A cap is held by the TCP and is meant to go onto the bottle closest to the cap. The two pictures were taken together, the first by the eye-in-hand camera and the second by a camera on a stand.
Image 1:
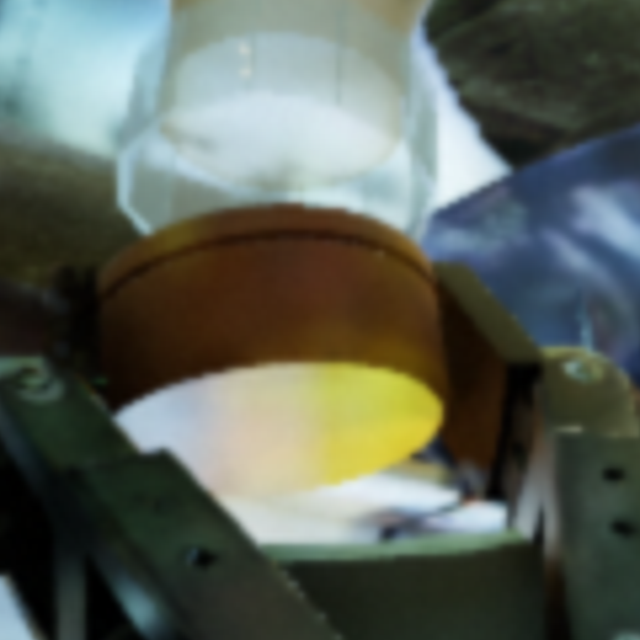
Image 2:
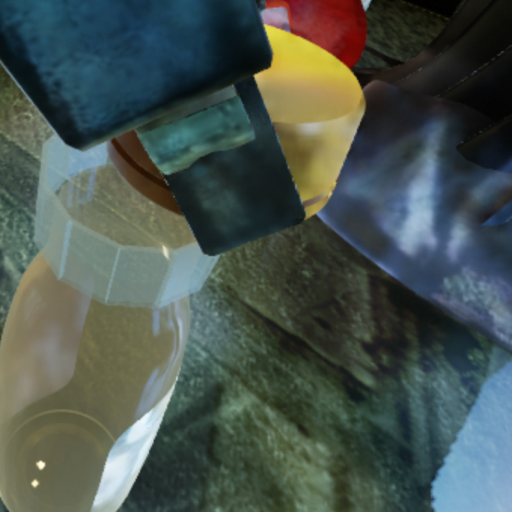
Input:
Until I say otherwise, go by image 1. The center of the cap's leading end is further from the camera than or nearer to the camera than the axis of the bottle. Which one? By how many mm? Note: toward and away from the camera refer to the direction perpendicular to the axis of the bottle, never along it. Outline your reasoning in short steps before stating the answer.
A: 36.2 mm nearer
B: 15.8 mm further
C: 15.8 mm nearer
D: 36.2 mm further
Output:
Image 1: leading end at (260, 299), bottle at (275, 200)
Image 2: leading end at (218, 156), bottle at (143, 173)
Let g be the gap along the axis, d the offset away from image 1's camera, and s the offset to the right in image 1
s ≈ -0.9 mm
In image 1 it looks 15.6 mm out along the axis: 0.81 g + 0.59 d = 15.6
In image 2 it looks 15.4 mm across the axis (right is positive): 0.96 d - 0.29 s = 15.4
Solving: g = 7.8 mm, d = 15.8 mm
Final answer: B

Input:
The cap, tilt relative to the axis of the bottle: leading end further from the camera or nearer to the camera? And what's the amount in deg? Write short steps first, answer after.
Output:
If it were straight, the cap would be seen about 59° from end-on
It's seen about 59° from end-on
Its back end leans 59 - 59 = 0°
Final answer: 0°

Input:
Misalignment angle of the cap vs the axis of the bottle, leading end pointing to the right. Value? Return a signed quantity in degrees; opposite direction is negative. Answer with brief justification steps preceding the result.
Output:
Leading end at (260, 299)
20 mm back along its center line: (272, 417)
If it were straight, that would be at (248, 417)
The difference has a component of 23.4 px to the right
At about 6.82 px/mm, that's 23.4 / 6.82 = 3.4 mm
Its back end leans asin(3.4 / 20) = 10° that way, so its leading end points to the left
Final answer: -10
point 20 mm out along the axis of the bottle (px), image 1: (265, 318)
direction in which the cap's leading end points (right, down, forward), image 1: [0.00, -0.83, 0.56]
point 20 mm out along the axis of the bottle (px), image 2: (161, 105)
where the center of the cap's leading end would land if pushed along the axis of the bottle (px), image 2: (209, 180)
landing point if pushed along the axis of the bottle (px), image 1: (264, 257)

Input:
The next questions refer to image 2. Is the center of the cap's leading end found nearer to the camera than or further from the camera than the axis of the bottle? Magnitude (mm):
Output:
further, 4.6 mm

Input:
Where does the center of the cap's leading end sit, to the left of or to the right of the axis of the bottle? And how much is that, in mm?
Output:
right, 15.1 mm
